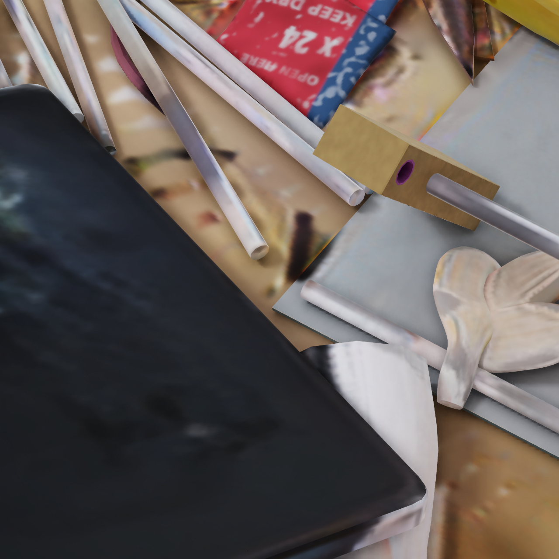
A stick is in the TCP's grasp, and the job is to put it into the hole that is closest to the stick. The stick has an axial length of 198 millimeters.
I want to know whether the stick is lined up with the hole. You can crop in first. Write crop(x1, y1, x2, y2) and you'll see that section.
crop(380, 110, 550, 280)
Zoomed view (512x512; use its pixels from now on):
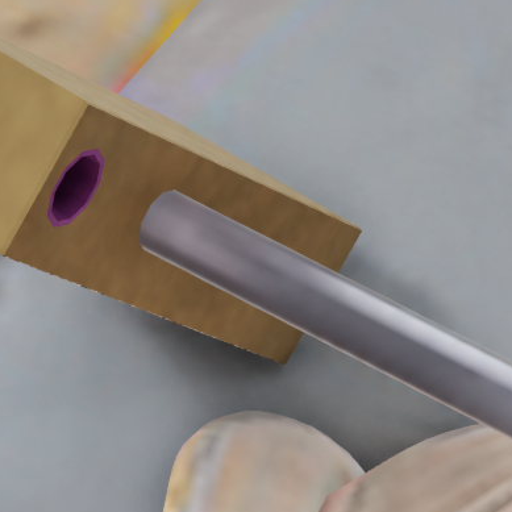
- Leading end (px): (158, 219)
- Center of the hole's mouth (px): (75, 188)
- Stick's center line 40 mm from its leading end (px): (469, 378)
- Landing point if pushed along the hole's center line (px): (77, 171)

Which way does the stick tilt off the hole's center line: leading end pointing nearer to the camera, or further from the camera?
Further

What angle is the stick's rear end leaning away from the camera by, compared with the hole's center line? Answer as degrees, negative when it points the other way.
-3

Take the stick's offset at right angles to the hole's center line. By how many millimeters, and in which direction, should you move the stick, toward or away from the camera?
1.7 mm away from the camera

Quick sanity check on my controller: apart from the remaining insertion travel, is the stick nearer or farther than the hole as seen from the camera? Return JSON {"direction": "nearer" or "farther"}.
{"direction": "nearer"}

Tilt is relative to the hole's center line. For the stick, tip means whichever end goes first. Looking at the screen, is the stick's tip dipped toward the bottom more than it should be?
Yes

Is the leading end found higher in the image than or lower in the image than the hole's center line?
Higher

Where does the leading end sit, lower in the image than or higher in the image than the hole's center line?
Higher
